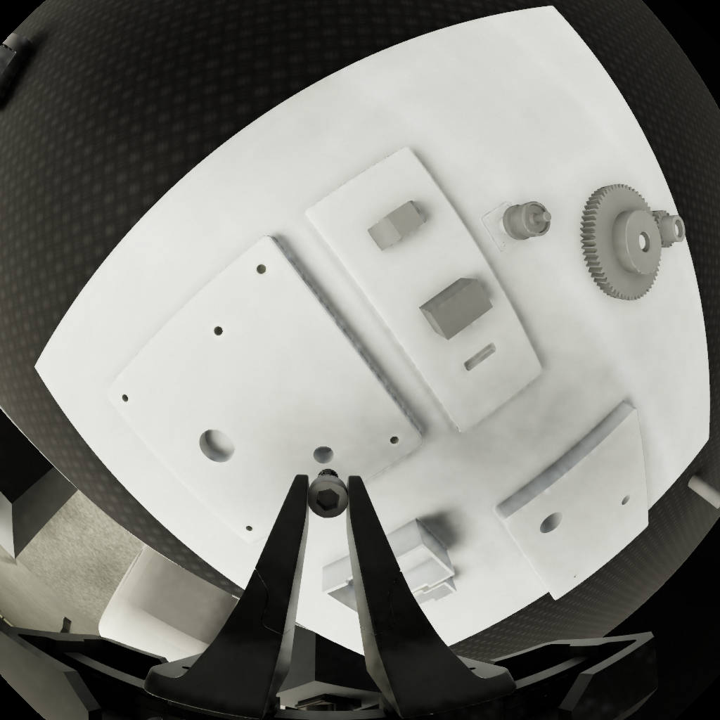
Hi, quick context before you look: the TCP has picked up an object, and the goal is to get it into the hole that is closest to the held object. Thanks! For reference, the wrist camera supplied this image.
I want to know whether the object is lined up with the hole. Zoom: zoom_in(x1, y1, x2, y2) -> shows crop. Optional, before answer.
zoom_in(230, 420, 370, 560)
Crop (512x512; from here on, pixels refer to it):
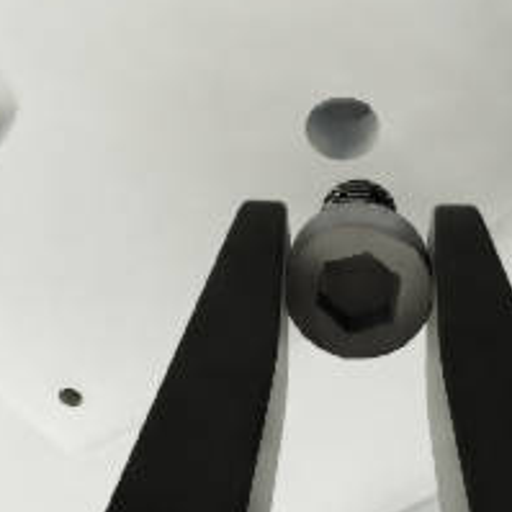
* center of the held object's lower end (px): [358, 214]
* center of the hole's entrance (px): [343, 129]
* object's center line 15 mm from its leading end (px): [358, 252]
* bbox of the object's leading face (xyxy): [320, 178, 396, 250]
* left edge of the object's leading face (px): [319, 212]
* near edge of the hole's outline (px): [344, 97]
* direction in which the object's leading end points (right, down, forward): [-0.10, 0.11, 0.99]
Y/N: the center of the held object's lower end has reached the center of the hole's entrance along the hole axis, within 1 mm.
no
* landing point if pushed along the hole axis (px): [360, 132]
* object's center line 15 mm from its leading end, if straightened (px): [356, 301]
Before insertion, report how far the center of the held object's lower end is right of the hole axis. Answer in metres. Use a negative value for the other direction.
0.002
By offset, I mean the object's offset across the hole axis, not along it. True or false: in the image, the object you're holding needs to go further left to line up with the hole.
True
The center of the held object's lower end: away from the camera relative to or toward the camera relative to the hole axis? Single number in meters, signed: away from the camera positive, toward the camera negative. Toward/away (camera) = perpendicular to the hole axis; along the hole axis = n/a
0.000
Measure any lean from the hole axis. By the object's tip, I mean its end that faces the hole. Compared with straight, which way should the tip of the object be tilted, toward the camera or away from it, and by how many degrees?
Toward the camera, 21°
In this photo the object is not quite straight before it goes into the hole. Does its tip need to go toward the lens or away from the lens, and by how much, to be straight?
Toward the lens, 21°
